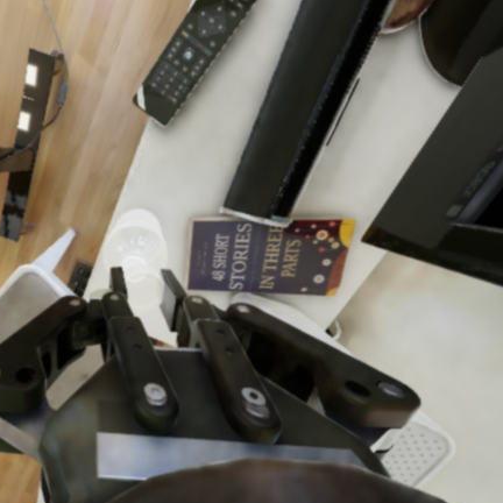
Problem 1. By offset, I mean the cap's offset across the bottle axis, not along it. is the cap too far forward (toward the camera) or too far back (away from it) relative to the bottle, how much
too far forward, 9.2 mm

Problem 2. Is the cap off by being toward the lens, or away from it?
Toward the lens, 9.2 mm.

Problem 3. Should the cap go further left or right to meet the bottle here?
left

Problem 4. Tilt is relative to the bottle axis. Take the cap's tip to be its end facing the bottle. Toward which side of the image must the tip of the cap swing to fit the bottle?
Right
